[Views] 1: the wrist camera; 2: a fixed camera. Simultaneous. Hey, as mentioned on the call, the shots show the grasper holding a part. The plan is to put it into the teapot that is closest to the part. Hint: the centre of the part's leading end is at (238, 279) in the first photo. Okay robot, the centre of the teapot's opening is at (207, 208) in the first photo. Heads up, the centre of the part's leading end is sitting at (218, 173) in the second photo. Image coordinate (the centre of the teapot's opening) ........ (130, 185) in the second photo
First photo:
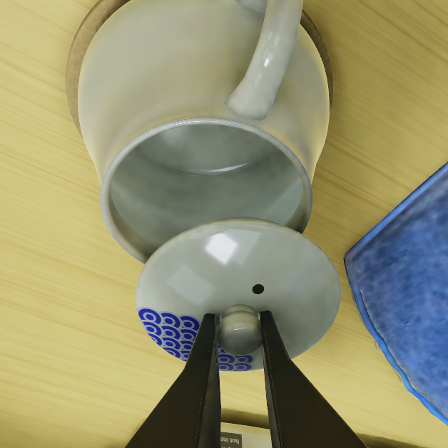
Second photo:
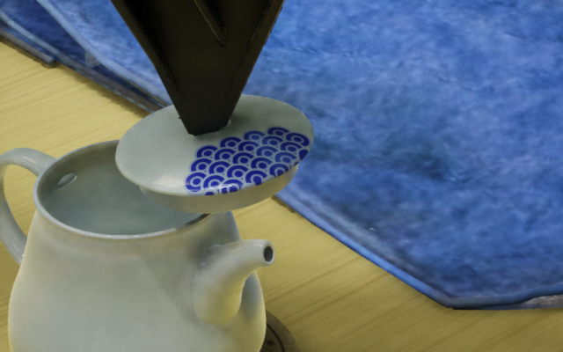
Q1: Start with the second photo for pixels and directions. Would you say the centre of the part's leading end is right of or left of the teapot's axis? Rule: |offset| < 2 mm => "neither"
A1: right
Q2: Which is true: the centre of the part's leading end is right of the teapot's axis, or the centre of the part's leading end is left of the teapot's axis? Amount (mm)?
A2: right, 28.5 mm
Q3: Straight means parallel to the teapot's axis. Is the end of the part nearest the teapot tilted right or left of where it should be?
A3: right
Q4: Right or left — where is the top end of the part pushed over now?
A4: It is pushed over to the left.
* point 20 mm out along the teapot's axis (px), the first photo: (208, 256)
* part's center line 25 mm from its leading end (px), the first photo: (240, 335)
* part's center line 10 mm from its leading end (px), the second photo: (214, 146)
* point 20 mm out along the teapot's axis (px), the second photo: (127, 131)
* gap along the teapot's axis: 3.7 mm
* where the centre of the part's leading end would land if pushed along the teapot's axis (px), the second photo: (219, 183)
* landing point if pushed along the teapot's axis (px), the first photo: (237, 271)
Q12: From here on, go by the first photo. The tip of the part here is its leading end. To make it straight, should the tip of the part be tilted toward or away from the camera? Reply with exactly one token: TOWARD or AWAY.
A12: TOWARD
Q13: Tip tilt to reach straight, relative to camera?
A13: 6° toward the camera.
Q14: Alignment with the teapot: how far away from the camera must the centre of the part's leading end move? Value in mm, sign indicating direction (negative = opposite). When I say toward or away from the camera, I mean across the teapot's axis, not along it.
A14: -27.2
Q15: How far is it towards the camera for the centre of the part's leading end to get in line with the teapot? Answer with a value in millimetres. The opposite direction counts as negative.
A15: +27.2
